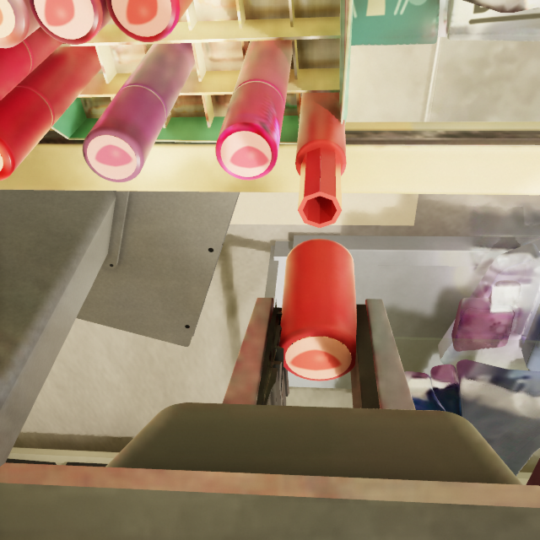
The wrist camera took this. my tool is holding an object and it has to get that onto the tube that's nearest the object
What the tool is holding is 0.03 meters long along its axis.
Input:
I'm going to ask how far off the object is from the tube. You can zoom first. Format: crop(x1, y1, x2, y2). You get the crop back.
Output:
crop(210, 130, 460, 380)
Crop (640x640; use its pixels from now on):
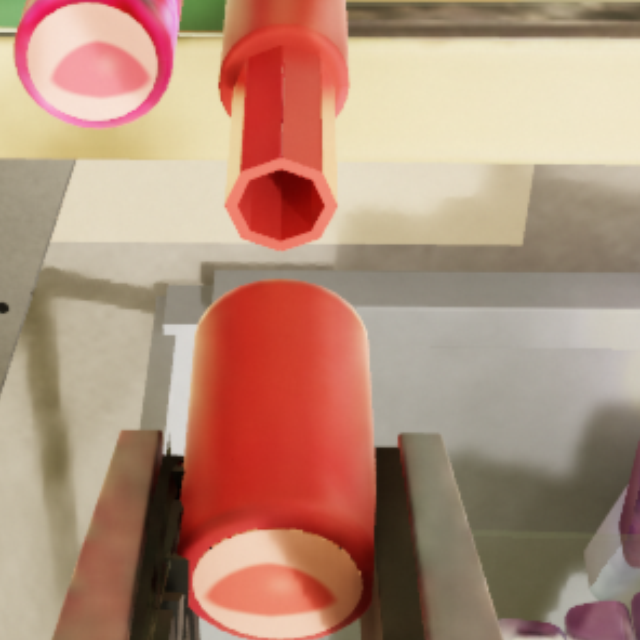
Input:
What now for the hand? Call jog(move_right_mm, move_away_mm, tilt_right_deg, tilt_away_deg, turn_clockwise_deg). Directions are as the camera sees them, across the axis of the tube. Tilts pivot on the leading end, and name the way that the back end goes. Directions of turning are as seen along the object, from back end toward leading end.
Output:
jog(-0.3, 3.5, 0, -1, 0)
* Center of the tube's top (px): (280, 206)
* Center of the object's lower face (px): (280, 344)
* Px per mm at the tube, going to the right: 8.7
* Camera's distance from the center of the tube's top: 16.2 cm
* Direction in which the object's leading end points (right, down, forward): [0.08, -0.66, 0.75]
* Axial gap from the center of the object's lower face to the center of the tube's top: 29 mm
